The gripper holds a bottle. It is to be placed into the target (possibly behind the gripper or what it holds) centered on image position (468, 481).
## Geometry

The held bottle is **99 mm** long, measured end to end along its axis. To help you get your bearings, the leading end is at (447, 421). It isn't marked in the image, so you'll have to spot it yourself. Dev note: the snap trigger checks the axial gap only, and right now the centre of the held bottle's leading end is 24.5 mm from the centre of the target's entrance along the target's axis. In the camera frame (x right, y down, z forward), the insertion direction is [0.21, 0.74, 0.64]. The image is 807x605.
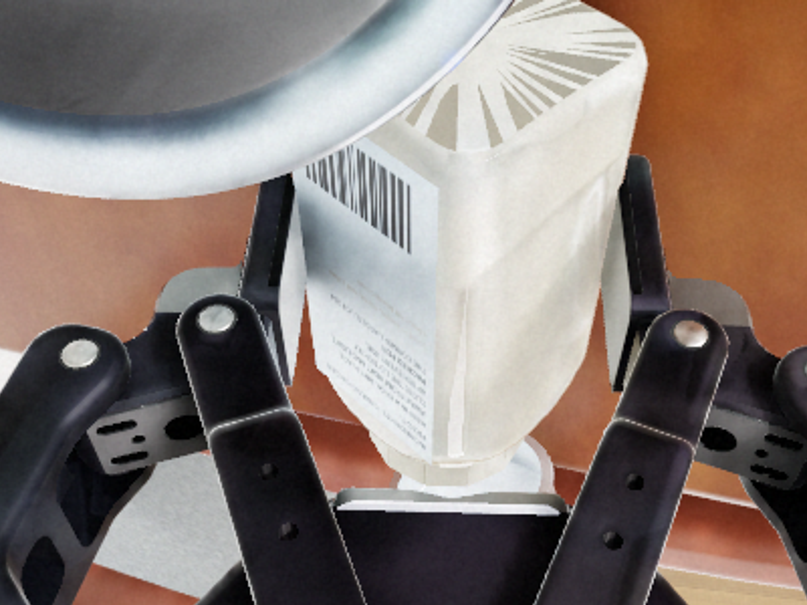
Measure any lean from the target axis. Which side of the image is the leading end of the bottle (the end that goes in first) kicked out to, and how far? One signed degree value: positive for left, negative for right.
11°

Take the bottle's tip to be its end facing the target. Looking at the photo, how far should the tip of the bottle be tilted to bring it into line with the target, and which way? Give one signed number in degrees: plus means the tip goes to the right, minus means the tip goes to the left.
11°

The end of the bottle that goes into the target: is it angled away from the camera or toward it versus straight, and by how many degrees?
Away from the camera, 15°

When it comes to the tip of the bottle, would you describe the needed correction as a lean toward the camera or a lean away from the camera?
Toward

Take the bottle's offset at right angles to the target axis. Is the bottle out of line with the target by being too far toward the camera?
Yes

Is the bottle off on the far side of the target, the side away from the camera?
No

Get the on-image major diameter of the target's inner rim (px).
147 px

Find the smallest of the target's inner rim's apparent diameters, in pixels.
104 px

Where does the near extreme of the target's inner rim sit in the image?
(485, 535)

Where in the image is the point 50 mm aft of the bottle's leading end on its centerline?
(454, 266)

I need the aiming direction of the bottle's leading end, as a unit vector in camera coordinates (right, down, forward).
[-0.04, 0.60, 0.80]

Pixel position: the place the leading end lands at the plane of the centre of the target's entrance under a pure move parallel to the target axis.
(469, 494)

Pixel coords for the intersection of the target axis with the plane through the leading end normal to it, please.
(446, 408)

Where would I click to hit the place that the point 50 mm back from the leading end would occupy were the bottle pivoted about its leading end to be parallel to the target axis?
(390, 235)
